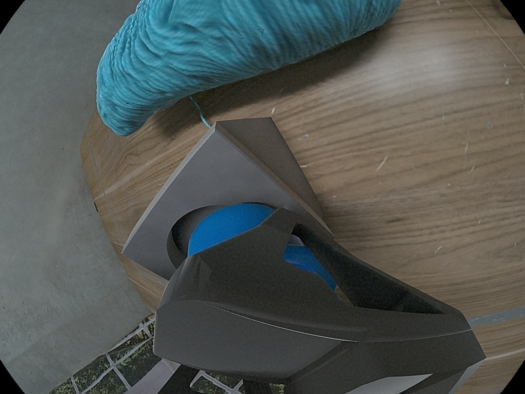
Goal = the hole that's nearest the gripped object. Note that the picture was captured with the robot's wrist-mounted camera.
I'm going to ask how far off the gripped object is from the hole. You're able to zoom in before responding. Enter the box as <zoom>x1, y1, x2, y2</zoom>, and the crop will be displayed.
<zoom>140, 90, 400, 350</zoom>
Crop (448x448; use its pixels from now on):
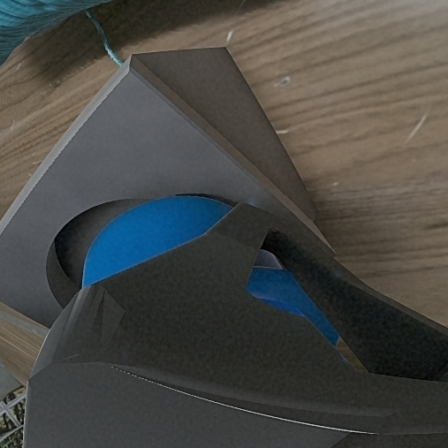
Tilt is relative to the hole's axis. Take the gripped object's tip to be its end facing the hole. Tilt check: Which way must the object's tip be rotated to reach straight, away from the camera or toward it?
The tip must be rotated 2° away from the camera.
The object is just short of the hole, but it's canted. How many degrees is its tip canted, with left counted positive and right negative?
+3°
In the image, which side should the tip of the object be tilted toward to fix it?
Right
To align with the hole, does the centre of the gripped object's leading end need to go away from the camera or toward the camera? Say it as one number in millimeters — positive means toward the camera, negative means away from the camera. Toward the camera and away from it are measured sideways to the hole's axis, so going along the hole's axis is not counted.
-6
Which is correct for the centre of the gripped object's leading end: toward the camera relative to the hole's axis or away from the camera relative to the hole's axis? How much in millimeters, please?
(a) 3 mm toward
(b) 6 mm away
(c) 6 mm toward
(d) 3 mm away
c
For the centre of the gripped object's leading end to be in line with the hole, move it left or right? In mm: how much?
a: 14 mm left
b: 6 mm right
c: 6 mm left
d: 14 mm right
a
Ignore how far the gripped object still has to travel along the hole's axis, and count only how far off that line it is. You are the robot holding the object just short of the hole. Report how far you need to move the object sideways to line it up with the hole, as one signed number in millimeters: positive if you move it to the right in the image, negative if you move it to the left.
-14 mm
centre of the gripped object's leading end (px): (175, 270)
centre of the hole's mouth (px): (138, 279)
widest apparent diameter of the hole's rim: 185 px
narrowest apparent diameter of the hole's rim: 139 px
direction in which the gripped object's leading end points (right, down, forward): [-0.24, -0.49, 0.84]
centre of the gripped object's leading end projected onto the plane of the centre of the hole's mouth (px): (174, 264)
